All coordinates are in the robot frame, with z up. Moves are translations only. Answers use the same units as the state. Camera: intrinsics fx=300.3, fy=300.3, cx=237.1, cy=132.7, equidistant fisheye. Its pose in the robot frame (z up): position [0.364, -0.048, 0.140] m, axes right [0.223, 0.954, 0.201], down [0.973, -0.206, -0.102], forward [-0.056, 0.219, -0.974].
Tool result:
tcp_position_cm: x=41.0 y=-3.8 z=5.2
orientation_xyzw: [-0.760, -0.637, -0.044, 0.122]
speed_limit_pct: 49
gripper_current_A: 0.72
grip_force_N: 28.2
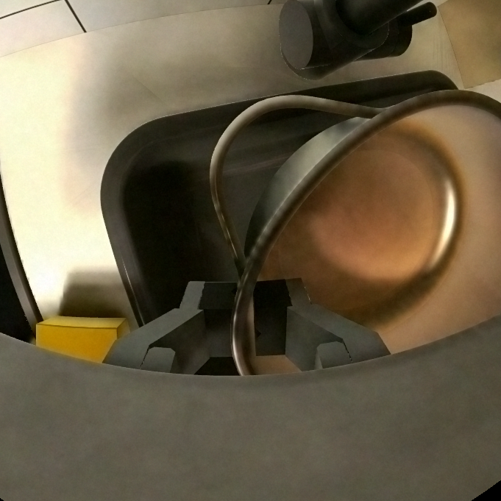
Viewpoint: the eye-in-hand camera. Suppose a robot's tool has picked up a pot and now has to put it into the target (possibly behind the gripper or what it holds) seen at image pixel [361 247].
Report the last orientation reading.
[-0.760, -0.637, -0.044, 0.122]

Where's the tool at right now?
x=41.0 y=-3.8 z=5.2

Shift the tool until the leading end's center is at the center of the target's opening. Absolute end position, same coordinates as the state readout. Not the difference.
x=42.8 y=-2.4 z=2.6
